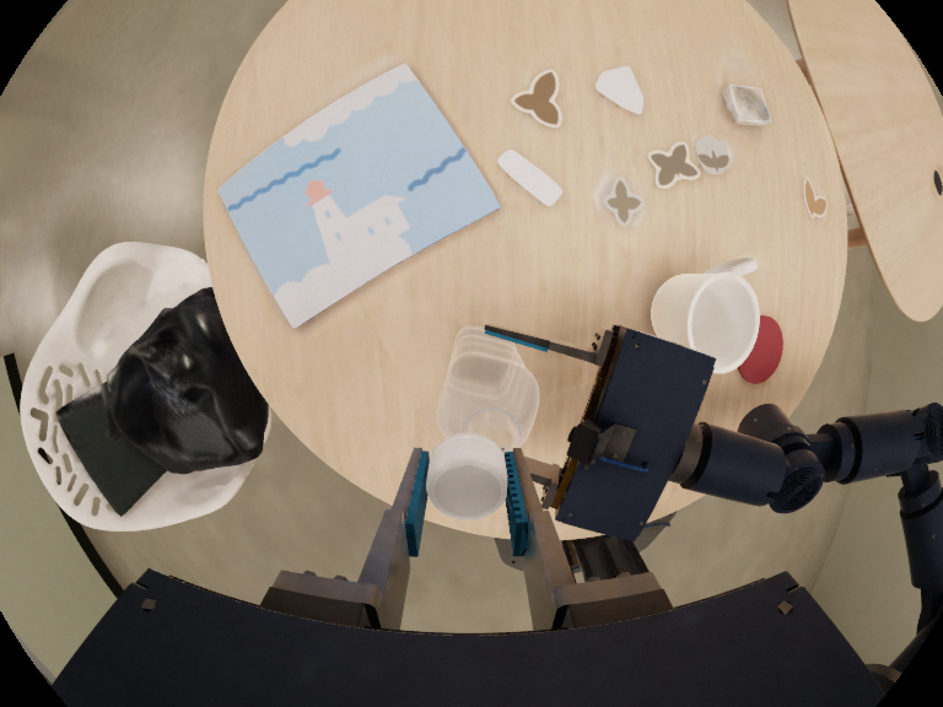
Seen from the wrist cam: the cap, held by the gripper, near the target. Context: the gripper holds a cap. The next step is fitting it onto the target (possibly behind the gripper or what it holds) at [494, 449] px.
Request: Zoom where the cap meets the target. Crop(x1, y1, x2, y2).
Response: crop(390, 370, 570, 550)
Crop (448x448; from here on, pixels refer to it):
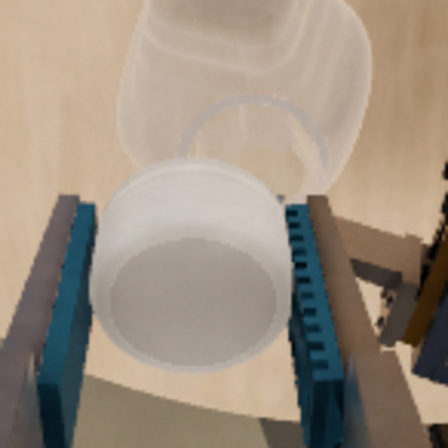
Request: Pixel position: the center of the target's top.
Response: x=258, y=198
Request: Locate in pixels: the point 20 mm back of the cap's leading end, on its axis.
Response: x=192, y=299
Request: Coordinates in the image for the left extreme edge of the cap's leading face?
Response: x=103, y=234
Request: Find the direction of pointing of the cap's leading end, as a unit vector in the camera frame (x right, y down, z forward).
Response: [-0.01, -0.29, 0.96]
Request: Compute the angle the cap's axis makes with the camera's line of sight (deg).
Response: 34°
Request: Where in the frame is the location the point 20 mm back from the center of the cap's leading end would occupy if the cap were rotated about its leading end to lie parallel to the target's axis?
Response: x=192, y=291
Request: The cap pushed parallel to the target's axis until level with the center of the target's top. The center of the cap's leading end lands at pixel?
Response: x=193, y=178
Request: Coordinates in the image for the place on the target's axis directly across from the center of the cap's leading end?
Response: x=265, y=252
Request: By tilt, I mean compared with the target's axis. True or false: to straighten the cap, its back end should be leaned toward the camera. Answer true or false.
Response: true
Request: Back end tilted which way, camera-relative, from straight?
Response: Away from the camera.
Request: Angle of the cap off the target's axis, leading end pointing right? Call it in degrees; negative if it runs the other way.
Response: 0
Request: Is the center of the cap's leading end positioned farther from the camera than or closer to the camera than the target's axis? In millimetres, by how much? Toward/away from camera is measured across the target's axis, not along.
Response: Closer, 5 mm
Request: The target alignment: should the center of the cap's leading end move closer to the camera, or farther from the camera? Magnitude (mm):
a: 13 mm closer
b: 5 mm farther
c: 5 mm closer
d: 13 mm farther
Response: b
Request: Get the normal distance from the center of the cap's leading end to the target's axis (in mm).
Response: 14 mm
